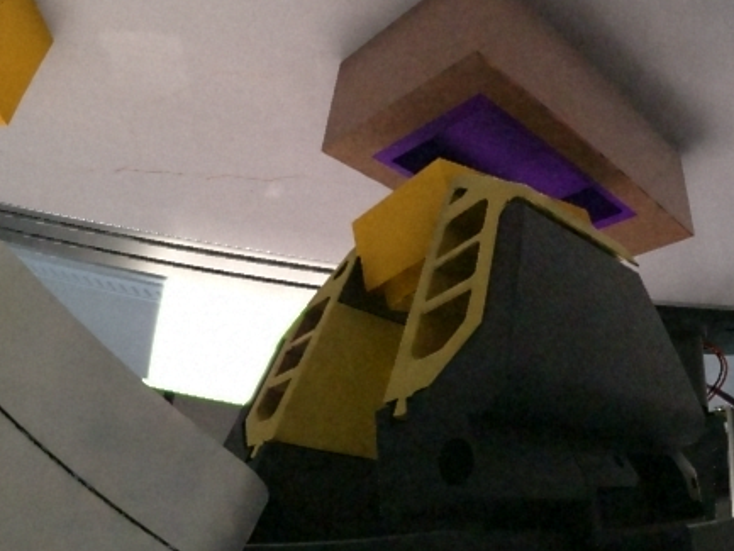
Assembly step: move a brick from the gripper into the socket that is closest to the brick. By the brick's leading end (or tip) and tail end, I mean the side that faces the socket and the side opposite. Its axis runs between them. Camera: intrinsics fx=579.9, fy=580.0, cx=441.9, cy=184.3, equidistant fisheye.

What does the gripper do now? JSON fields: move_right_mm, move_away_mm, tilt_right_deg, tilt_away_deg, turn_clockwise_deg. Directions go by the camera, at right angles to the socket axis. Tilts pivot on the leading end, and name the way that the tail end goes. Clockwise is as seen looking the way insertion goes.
{"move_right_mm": 10.1, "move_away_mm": 10.5, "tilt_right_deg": -16, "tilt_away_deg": -4, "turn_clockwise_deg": 0}
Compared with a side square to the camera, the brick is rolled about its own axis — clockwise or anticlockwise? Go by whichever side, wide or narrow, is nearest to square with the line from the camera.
anticlockwise
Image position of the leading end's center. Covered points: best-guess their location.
[480, 215]
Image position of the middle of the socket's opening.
[515, 188]
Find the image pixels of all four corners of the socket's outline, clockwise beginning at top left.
[390, 160], [486, 107], [624, 211], [535, 244]
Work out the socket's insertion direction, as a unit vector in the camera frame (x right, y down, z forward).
[0.05, -0.85, 0.53]
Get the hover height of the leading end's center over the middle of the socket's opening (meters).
0.0153 m
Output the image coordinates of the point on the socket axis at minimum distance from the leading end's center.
[516, 233]
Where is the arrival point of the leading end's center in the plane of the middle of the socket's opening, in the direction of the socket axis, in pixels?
[481, 168]
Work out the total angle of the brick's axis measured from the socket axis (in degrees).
16 deg
